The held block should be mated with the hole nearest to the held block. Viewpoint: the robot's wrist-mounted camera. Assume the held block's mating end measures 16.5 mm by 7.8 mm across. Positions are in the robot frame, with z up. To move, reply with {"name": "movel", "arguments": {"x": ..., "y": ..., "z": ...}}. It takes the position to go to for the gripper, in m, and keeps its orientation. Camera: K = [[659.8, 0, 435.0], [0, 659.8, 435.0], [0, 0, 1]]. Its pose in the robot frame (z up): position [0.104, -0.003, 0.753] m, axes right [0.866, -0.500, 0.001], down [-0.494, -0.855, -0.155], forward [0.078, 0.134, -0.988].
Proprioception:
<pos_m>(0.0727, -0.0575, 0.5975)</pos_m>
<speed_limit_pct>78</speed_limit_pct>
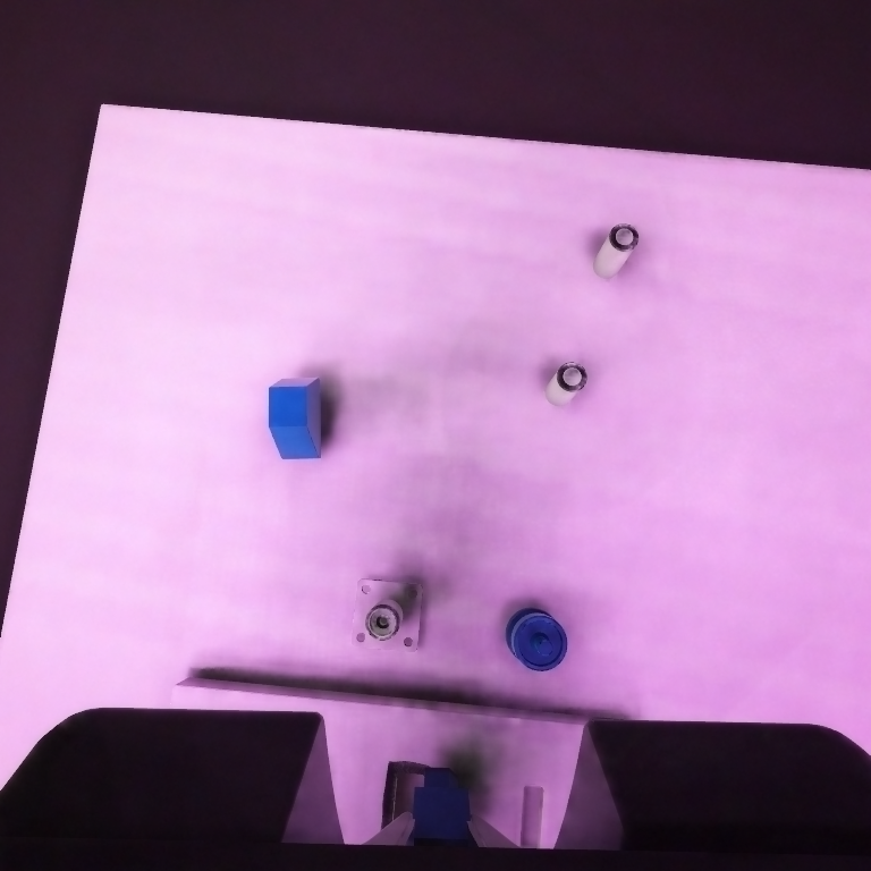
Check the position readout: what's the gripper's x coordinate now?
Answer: 0.0727 m
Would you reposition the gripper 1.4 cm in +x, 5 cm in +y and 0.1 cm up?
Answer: {"name": "movel", "arguments": {"x": 0.0867, "y": -0.0075, "z": 0.5985}}
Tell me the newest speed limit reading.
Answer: 78%
